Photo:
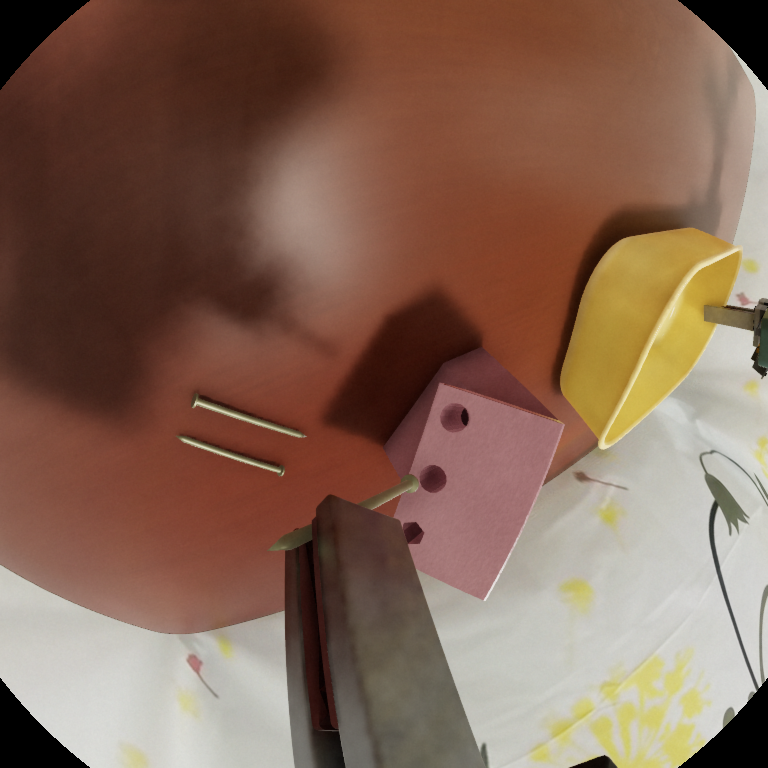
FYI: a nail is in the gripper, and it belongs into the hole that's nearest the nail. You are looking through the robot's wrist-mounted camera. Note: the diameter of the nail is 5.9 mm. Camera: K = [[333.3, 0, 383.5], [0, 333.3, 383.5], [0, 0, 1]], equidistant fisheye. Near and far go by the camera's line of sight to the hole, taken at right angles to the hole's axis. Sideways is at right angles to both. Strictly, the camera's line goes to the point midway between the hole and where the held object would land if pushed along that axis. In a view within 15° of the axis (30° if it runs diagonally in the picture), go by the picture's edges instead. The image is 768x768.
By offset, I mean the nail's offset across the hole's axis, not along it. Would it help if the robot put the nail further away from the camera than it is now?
No

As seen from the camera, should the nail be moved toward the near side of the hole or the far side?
near

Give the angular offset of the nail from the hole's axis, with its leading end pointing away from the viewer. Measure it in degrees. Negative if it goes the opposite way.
-1

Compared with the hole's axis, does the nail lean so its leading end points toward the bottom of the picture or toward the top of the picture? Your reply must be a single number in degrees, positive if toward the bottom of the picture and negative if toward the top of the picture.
-1

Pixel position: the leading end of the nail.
x=410, y=483

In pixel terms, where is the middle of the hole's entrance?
x=432, y=479

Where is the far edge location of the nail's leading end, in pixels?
x=402, y=487

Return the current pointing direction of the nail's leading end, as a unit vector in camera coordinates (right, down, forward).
[0.46, 0.06, 0.88]

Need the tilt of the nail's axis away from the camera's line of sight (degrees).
26 deg

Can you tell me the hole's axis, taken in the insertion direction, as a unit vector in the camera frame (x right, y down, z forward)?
[0.46, 0.08, 0.88]

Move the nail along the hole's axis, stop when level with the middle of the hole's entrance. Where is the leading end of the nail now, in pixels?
x=425, y=476
